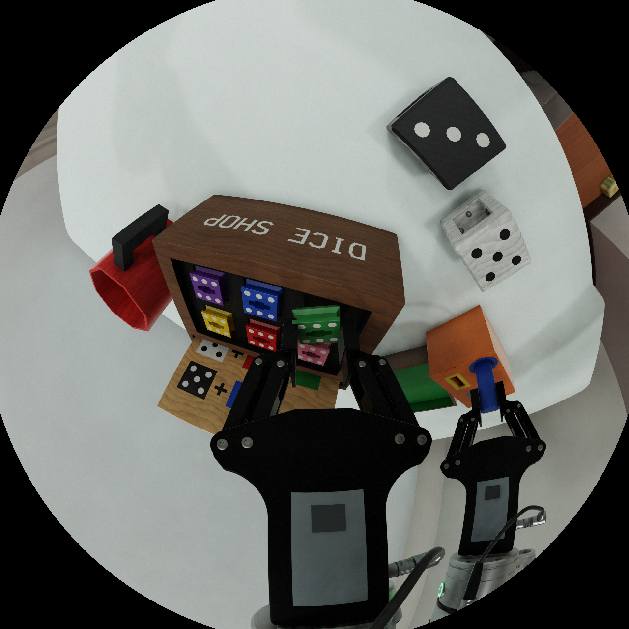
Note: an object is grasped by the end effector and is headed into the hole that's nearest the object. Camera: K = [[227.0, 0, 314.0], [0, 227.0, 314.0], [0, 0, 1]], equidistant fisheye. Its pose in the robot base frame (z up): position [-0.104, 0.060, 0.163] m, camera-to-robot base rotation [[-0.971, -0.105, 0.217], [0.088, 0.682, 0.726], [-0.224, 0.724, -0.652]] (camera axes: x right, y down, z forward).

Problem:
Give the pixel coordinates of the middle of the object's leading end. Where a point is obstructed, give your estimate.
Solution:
(318, 317)

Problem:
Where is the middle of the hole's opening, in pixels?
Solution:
(322, 314)

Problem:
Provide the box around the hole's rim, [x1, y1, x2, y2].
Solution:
[300, 294, 348, 332]

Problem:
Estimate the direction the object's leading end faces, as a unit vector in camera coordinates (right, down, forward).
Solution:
[0.00, -0.83, 0.56]

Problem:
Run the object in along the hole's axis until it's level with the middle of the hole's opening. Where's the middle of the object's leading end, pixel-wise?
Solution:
(322, 302)

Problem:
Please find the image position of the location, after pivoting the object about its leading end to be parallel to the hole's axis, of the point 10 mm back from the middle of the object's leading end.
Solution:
(314, 330)

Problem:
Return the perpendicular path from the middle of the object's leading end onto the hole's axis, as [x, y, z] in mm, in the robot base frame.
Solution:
[0.6, 11.6, 0.0]

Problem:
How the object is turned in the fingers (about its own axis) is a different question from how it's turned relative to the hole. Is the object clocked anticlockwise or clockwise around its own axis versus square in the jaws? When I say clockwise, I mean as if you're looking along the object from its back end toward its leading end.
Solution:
anticlockwise

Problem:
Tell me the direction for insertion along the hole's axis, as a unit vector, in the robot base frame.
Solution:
[0.00, 0.00, -1.00]

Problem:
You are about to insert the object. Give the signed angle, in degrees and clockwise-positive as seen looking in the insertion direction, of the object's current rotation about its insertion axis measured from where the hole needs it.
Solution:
-15.3°

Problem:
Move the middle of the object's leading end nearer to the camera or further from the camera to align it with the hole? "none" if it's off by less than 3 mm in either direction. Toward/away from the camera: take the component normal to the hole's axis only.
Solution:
further

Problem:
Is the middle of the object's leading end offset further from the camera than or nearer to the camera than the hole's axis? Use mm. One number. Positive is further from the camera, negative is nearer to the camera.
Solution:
-11.3

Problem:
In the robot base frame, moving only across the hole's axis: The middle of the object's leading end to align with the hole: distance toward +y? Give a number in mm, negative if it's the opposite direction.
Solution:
+11.6

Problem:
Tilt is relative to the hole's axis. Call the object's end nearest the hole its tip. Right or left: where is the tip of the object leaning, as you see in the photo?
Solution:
left

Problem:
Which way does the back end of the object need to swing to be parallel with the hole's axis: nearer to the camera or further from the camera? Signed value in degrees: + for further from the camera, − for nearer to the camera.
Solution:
-6.2
